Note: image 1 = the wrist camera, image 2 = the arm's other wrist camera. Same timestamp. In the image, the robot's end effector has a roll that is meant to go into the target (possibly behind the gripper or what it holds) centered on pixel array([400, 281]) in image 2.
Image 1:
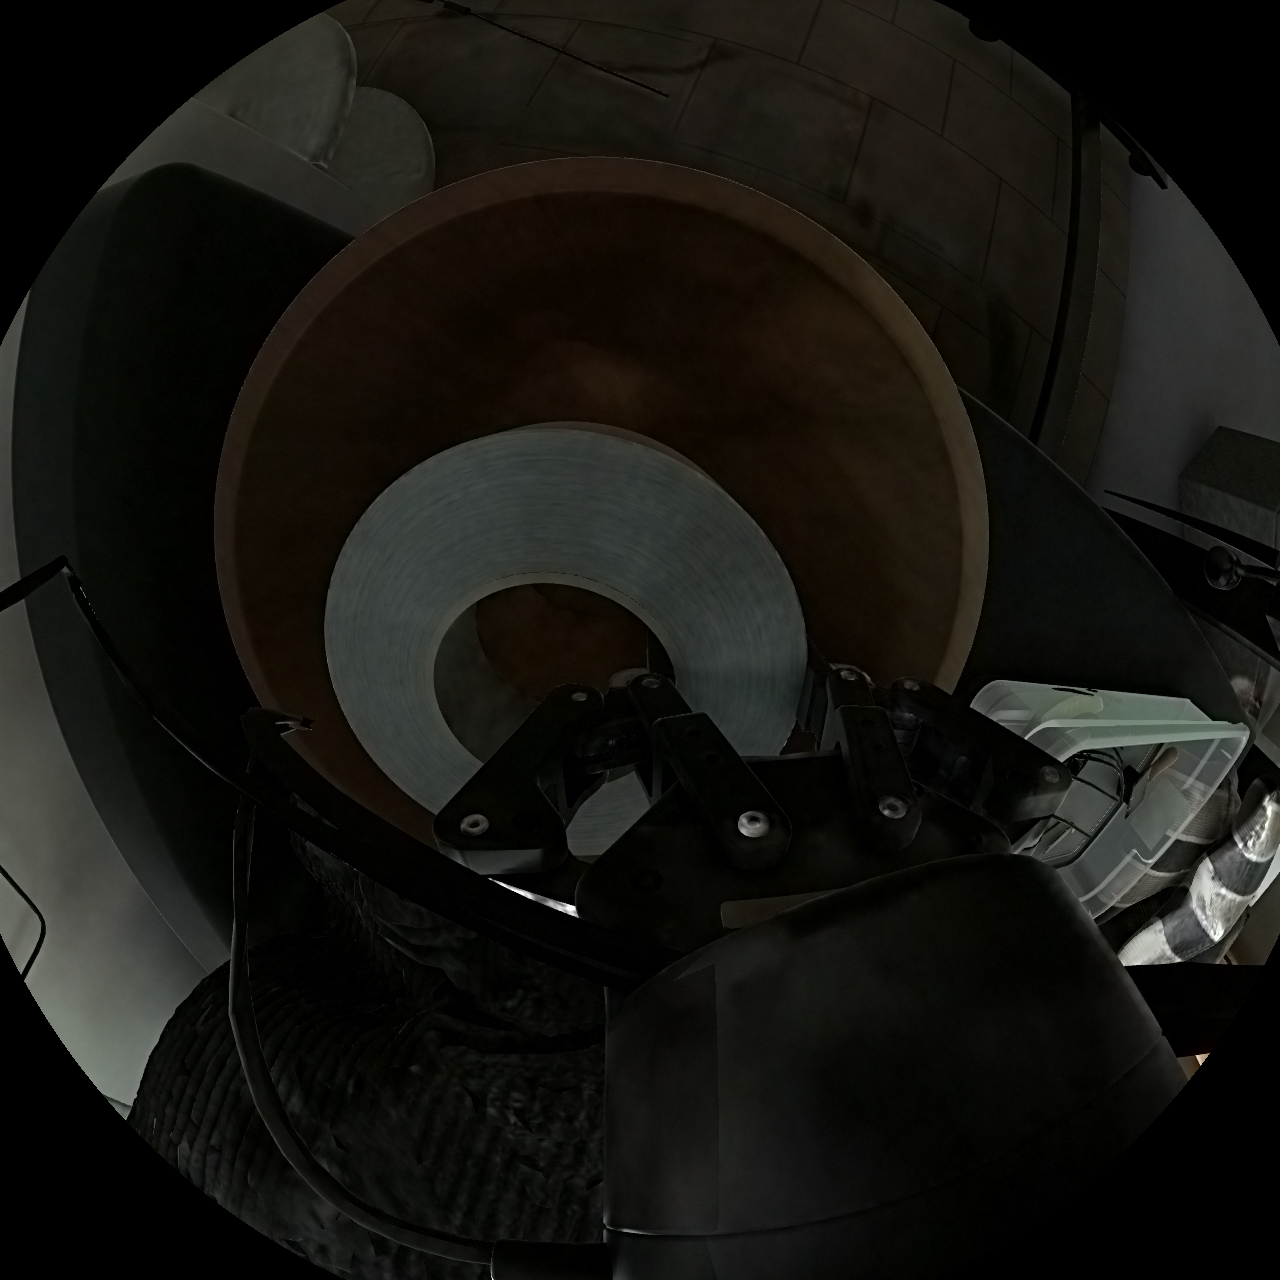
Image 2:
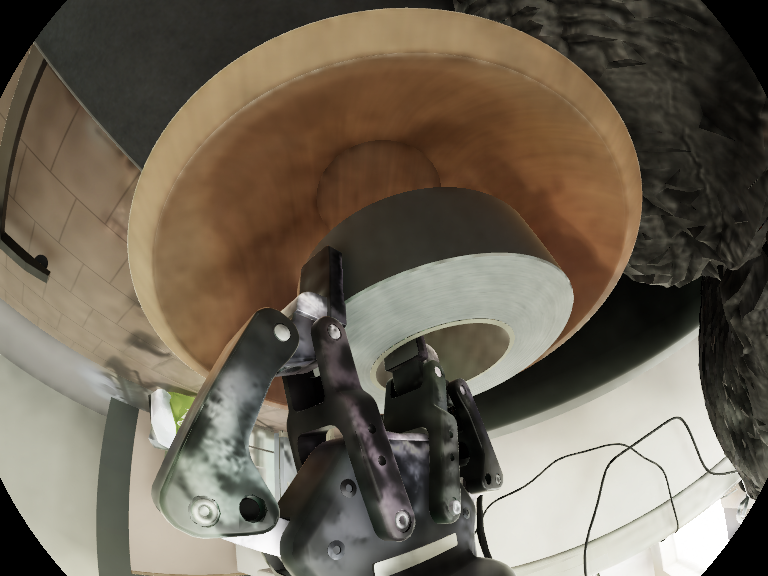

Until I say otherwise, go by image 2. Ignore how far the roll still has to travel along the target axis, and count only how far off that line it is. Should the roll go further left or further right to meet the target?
left
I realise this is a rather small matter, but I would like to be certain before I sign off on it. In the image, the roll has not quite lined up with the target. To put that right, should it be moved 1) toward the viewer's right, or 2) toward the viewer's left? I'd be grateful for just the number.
2
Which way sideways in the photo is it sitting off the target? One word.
right
